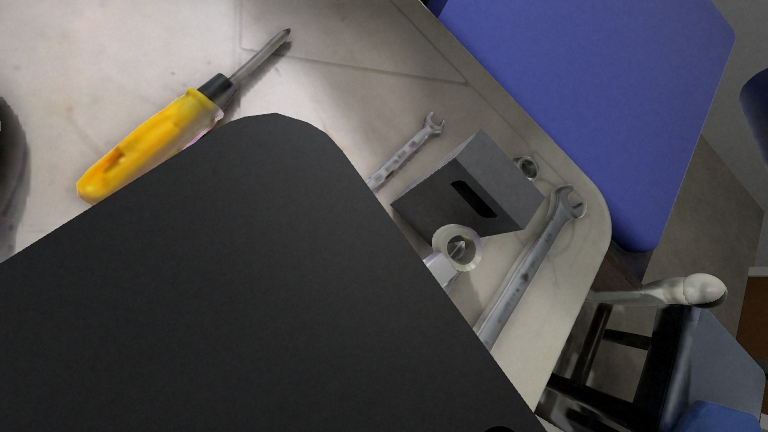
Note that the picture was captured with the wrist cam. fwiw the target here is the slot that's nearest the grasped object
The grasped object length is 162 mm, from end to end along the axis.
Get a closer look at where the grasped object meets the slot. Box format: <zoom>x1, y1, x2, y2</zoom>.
<zoom>360, 160, 520, 320</zoom>
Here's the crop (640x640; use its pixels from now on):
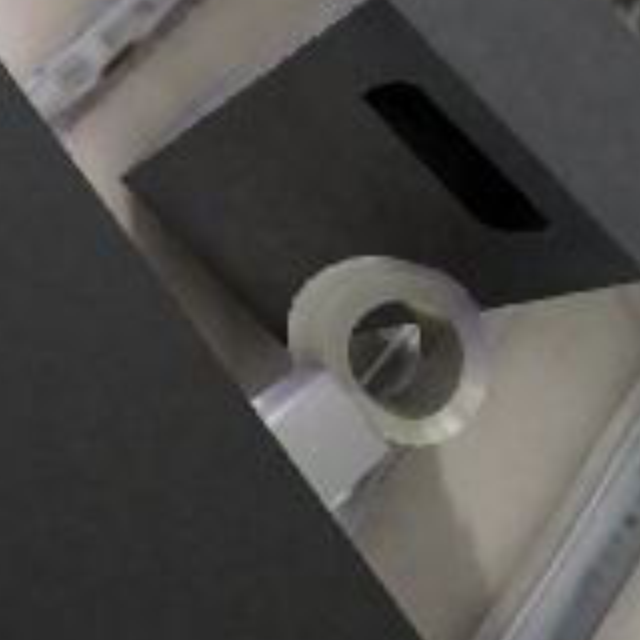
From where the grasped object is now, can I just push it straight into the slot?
No. Swing the grasped object's back end 12 degrees right and 6 degrees closer to the camera, pivoting on its leading end. Shift the grasped object 10.1 mm left and 13.3 mm closer to the camera. Then slide it straight in.
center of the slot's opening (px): (452, 159)
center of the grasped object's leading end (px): (459, 294)
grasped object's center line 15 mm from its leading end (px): (369, 368)
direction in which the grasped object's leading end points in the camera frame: [0.79, -0.58, 0.19]
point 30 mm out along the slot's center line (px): (306, 344)
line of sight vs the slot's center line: 55 degrees
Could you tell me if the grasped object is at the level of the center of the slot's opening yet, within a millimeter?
no
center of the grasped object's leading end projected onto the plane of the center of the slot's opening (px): (486, 257)
